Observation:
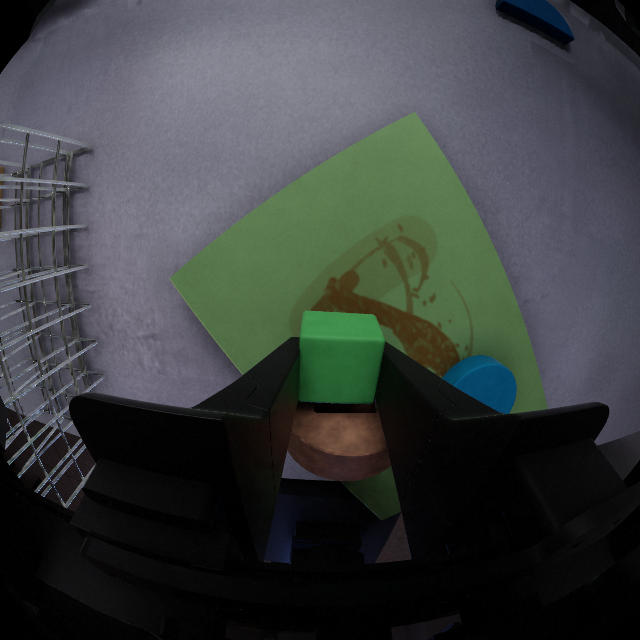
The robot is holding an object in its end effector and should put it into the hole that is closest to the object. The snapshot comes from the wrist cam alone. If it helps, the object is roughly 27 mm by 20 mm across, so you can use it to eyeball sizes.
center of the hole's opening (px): (348, 392)
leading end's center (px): (334, 387)
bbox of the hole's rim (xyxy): [313, 374, 386, 412]
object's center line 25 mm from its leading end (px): (341, 328)
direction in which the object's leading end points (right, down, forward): [-0.06, 0.91, 0.42]
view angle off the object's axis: 53 degrees
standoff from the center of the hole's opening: 6.2 mm
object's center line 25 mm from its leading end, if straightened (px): (339, 335)
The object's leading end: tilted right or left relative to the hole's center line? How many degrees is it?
left, 1 degree
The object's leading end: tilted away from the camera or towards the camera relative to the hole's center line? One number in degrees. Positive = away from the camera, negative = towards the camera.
-10
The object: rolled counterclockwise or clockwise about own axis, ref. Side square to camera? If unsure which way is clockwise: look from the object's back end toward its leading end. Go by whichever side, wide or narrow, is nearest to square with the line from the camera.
counterclockwise
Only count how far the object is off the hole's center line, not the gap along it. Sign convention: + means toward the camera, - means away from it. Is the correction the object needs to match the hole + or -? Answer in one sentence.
The correction is -.
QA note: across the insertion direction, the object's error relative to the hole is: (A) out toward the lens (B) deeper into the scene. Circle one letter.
A
